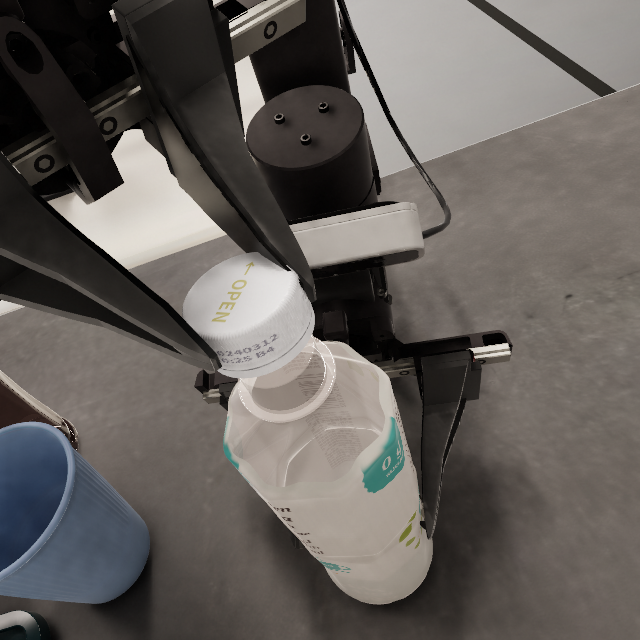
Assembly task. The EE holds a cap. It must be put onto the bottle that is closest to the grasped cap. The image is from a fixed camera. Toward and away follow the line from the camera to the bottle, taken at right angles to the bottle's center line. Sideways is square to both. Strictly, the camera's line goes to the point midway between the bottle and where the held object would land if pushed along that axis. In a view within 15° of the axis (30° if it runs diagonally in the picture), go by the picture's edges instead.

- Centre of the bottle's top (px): (273, 350)
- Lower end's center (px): (260, 331)
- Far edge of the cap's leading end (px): (243, 300)
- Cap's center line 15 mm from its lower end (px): (237, 291)
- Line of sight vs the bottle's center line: 39°
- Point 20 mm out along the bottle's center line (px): (250, 307)
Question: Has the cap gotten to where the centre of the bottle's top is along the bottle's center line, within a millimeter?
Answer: No
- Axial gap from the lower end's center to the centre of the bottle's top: 1.51 cm
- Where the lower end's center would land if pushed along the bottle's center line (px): (276, 363)
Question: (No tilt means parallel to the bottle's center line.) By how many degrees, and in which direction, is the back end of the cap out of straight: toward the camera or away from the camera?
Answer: 6°, away from the camera
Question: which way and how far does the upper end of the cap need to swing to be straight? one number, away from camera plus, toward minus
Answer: -6°
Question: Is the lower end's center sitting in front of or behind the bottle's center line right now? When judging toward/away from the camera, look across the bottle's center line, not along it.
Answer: In front
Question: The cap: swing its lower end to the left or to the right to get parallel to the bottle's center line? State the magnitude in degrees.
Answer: Left, 1°
